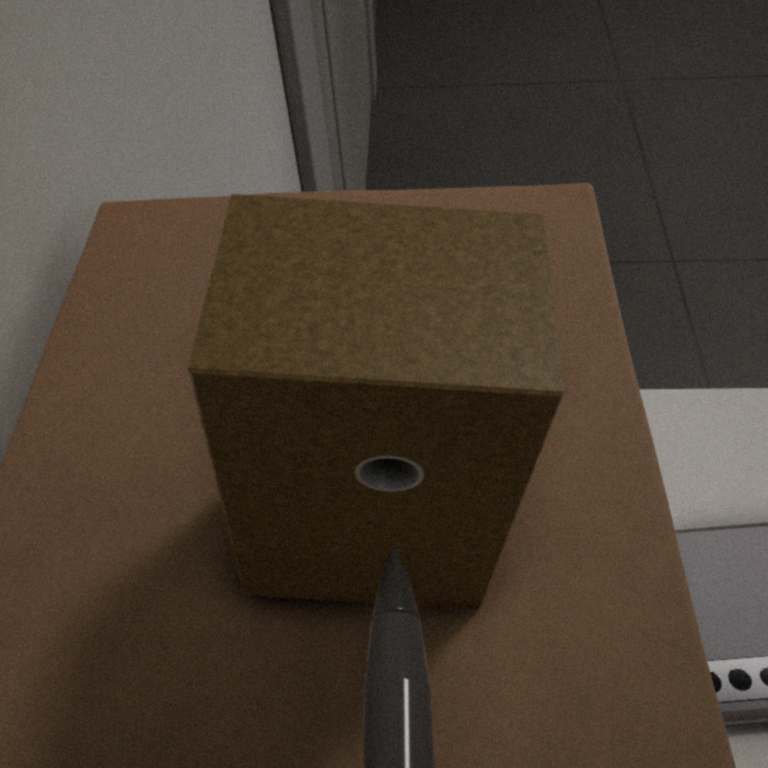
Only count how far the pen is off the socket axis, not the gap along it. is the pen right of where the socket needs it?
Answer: yes

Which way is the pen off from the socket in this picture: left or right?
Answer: right

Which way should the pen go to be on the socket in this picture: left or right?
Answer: left

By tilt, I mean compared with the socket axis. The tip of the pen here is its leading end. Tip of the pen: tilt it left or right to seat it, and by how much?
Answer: Right by 3.1°

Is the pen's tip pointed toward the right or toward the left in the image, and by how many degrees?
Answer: Toward the left, 3.1°

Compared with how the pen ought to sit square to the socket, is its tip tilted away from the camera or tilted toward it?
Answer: Away from the camera

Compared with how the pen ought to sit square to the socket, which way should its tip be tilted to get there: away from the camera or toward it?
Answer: Toward it

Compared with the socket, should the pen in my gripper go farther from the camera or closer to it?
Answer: It should go farther from the camera.
